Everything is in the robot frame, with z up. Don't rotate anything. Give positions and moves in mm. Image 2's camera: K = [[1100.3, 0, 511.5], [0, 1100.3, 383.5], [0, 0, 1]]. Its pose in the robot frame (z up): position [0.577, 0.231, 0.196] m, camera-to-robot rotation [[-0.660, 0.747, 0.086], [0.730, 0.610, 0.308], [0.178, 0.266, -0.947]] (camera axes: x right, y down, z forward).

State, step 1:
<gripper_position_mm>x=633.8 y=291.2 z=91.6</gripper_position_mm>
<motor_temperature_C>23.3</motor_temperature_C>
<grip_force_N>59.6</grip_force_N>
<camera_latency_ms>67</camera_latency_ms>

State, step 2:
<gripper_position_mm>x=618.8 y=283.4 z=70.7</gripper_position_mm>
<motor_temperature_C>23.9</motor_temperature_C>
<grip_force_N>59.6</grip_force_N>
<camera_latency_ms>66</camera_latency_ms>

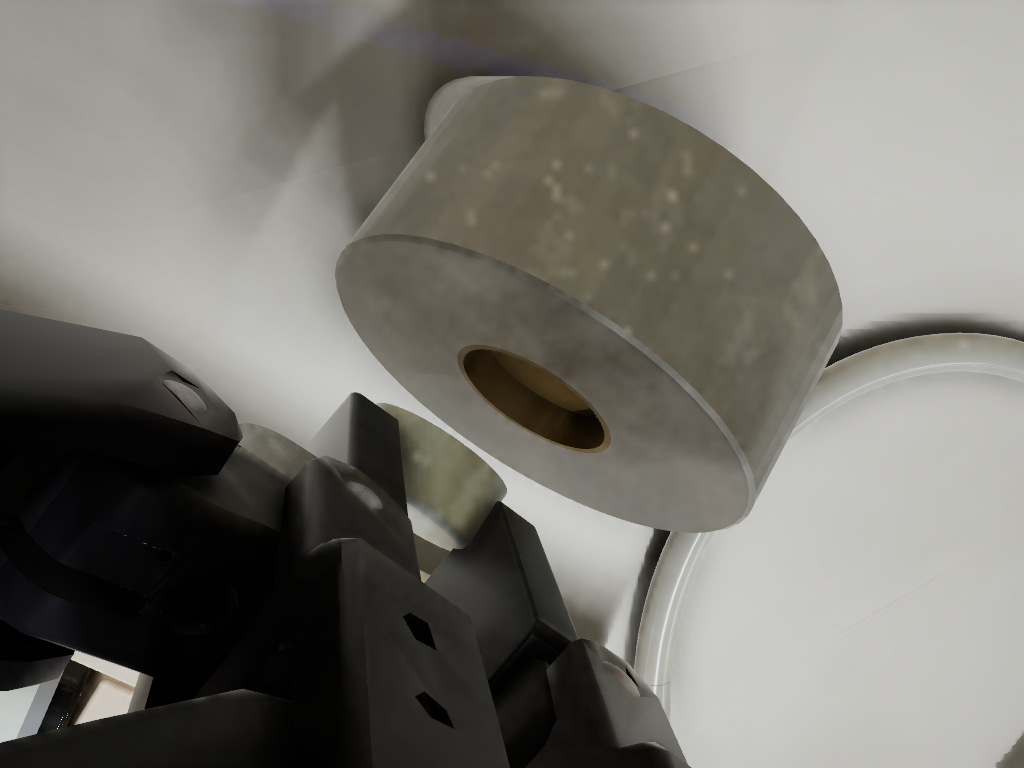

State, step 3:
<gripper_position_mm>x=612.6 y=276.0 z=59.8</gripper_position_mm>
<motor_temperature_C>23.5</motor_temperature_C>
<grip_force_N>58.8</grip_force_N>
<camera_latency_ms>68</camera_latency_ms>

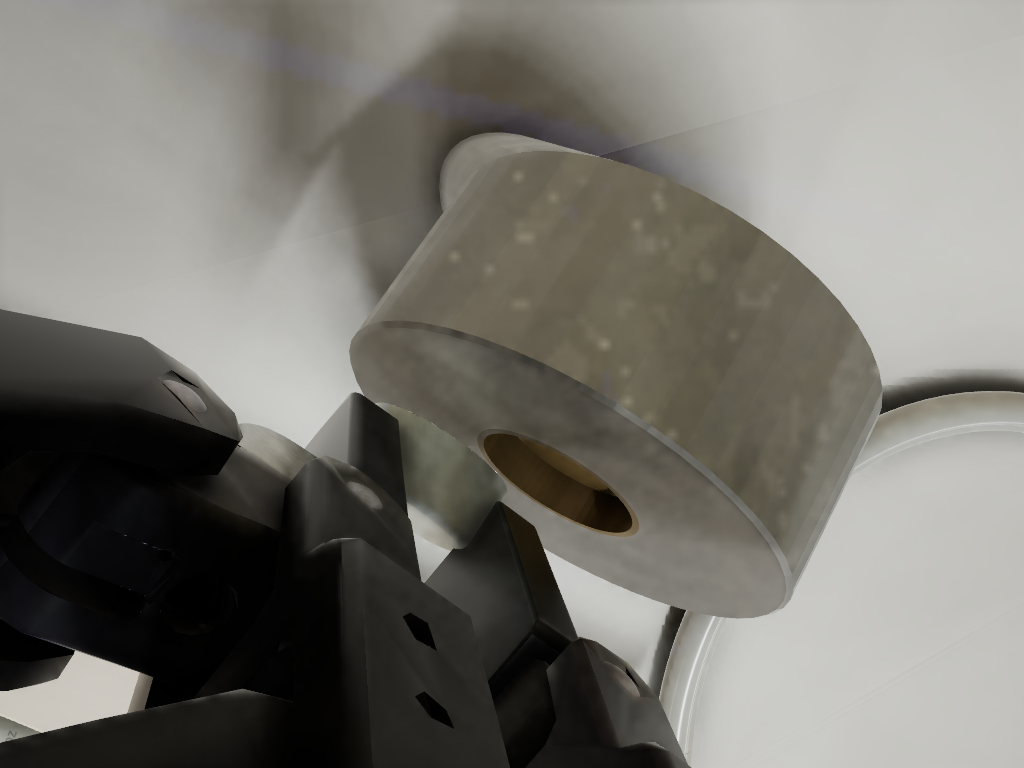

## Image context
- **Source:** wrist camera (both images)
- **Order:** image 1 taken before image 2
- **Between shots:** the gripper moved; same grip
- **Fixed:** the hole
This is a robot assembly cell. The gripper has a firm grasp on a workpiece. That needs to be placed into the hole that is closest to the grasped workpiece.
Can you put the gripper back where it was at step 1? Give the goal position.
x=633.8 y=291.2 z=91.6
